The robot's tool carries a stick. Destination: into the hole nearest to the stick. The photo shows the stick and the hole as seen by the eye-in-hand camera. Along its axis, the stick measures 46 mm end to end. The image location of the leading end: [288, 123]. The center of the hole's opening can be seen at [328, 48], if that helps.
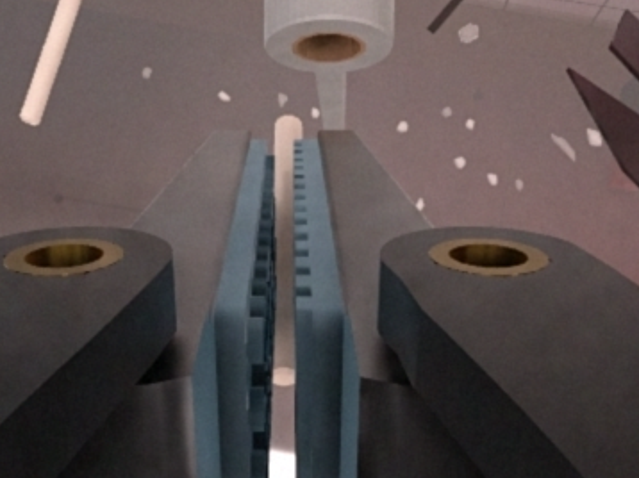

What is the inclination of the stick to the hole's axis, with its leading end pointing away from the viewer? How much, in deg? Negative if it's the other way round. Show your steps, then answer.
If it were straight, the stick would be seen about 71° from end-on
It's seen about 43° from end-on
Its back end leans 71 - 43 = 28° toward the viewer, so its leading end points away from the viewer
Answer: 28

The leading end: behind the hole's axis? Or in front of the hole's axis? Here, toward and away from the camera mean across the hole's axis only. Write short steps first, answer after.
Leading end at [288, 123], hole at [328, 48]
Gap along the axis ≈ 11.1 mm
Pushed straight in, it lands at [289, 53]
Its miss has a component of 5.2 px away from the viewer
Scale that way ≈ 2.7 px/mm
Offset = 5.2 / 2.7 = 1.9 mm
Answer: behind

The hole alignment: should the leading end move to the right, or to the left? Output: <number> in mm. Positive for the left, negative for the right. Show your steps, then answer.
Leading end at [288, 123], hole at [328, 48]
Gap along the axis ≈ 11.1 mm
Pushed straight in, it lands at [289, 53]
Its miss has a component of 39.2 px to the left
Scale that way ≈ 6.48 px/mm
Offset = 39.2 / 6.48 = 6.0 mm
Answer: -6.0

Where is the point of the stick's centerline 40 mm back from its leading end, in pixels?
[284, 340]

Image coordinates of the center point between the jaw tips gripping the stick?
[284, 227]

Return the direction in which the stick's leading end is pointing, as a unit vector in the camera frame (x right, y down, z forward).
[0.01, -0.86, 0.51]

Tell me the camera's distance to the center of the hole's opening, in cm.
14.2 cm

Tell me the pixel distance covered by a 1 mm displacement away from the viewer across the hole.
2.7

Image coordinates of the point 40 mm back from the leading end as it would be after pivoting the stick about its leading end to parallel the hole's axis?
[286, 380]
